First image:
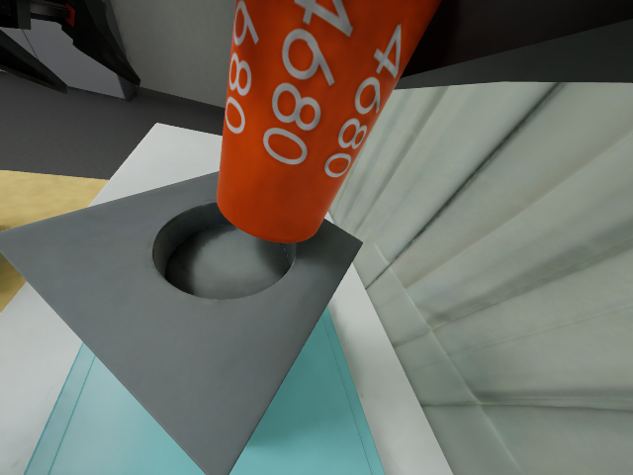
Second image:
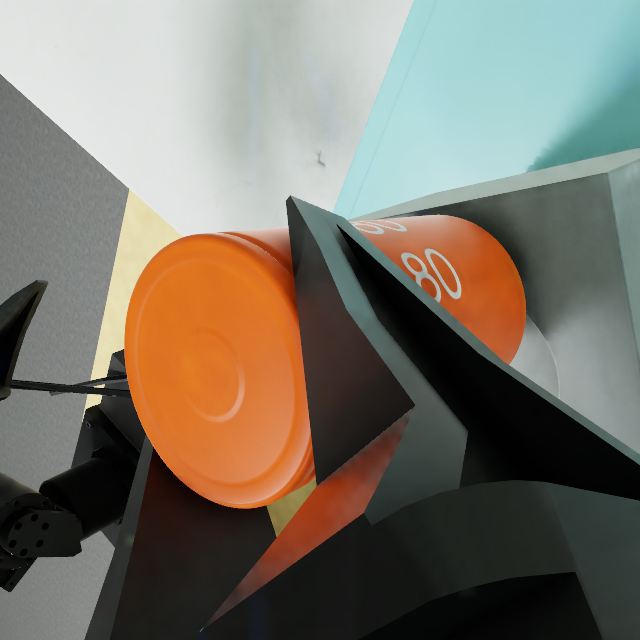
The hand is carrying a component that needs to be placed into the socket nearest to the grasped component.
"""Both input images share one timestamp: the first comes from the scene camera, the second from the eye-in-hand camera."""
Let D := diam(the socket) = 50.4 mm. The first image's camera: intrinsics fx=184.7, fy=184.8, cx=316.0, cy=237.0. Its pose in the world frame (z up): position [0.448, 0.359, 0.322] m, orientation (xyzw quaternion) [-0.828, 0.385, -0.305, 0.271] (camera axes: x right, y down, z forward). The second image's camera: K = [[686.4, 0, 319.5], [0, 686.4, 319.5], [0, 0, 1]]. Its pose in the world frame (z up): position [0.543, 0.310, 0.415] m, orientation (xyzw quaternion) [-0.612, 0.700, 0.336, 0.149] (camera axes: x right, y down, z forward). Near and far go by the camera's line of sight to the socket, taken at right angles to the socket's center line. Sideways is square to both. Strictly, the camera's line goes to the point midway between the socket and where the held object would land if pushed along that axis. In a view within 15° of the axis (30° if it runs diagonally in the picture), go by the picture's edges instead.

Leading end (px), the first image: [272, 208]
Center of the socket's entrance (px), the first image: [234, 240]
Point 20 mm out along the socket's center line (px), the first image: [234, 199]
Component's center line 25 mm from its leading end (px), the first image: [289, 155]
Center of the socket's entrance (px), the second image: [464, 373]
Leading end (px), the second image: [439, 306]
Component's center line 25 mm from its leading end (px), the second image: [386, 321]
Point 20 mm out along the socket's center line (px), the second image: [426, 401]
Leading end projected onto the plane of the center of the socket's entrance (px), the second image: [452, 298]
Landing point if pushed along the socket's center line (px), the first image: [270, 219]
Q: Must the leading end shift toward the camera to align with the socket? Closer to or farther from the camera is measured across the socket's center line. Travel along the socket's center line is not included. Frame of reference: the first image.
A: Yes
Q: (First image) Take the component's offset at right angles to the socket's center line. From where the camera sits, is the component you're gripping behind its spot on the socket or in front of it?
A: Behind
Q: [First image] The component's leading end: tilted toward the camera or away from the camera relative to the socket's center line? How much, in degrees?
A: 4° toward
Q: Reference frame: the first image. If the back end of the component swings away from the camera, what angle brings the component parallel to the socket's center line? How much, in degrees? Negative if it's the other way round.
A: -4
